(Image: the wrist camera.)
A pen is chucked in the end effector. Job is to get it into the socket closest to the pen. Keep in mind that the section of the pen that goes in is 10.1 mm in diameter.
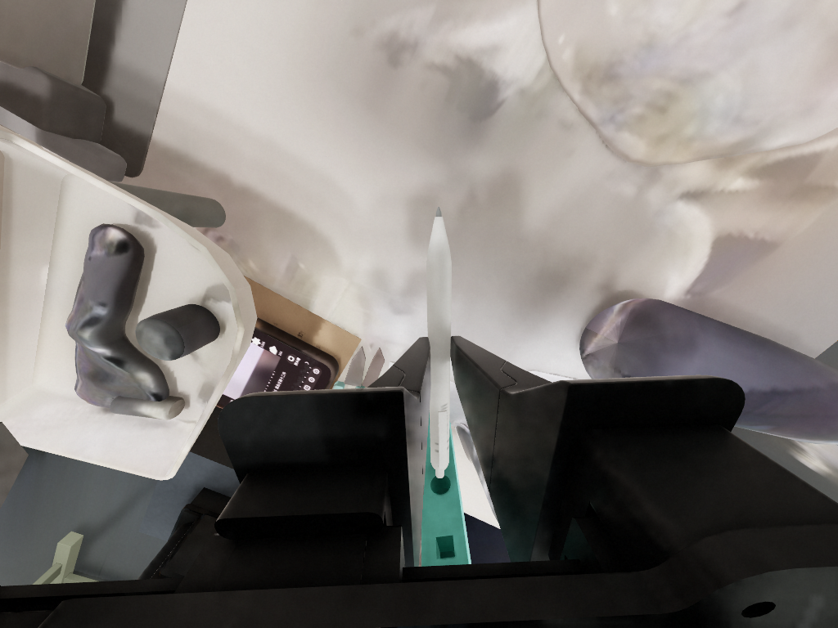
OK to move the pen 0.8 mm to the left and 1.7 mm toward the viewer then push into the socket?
Not yet. Tilt the pen's back end 10° to the left and 3° away from the viewer, pivoting on its leading end. Then make that move, and push it straight in.
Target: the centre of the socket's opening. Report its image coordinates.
[440, 484]
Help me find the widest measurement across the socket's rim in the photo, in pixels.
21 px
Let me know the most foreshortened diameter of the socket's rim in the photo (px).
19 px
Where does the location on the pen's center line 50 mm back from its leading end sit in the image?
[439, 403]
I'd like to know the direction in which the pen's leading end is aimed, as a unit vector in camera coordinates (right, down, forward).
[0.03, 0.94, 0.34]
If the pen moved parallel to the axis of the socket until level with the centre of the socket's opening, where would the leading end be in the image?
[441, 481]
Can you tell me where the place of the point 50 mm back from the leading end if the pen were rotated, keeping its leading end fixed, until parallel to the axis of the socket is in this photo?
[422, 403]
